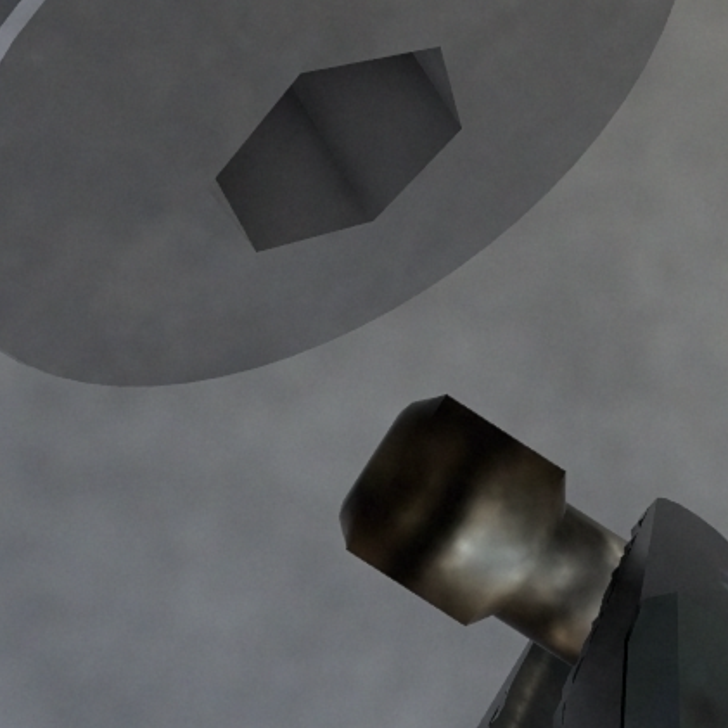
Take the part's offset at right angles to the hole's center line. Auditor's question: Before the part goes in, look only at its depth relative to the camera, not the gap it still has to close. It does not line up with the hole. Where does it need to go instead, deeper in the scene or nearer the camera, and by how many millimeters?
Nearer the camera, 17.3 mm

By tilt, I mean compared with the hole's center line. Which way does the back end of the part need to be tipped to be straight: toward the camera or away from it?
The back end needs to be tipped toward the camera.

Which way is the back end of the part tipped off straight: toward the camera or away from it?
The back end is tipped away from the camera.

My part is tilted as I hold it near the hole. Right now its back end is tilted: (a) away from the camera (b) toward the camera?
a

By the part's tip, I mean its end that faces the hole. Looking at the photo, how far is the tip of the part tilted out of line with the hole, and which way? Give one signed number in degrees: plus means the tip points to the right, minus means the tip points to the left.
-27°

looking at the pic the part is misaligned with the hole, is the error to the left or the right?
to the left

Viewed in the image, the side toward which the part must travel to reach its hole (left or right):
Right

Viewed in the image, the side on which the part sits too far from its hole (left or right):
Left
